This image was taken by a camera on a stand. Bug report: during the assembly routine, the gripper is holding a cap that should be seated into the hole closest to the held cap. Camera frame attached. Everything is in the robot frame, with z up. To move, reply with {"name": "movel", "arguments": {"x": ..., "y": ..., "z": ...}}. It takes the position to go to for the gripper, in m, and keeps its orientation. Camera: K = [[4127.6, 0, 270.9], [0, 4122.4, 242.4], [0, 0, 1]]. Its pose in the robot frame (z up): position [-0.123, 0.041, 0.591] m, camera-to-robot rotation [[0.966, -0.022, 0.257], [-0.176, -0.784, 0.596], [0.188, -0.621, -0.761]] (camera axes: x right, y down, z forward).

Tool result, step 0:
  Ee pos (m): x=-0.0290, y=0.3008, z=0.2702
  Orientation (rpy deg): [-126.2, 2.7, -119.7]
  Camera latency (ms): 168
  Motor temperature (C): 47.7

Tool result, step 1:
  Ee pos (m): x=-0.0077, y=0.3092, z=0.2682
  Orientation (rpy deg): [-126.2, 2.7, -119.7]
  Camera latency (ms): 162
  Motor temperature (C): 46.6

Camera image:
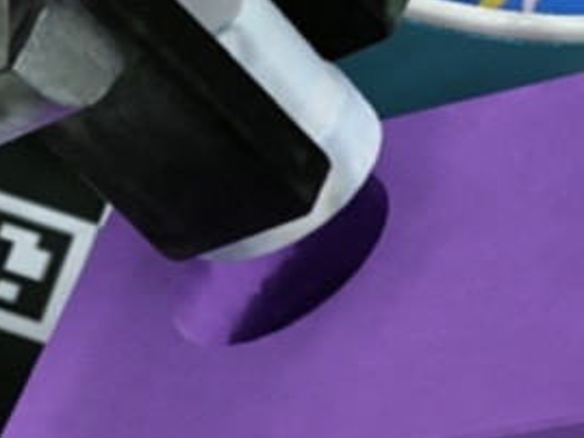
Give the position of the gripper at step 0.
x=-0.0290, y=0.3008, z=0.2702
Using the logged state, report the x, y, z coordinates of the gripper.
x=-0.0077, y=0.3092, z=0.2682
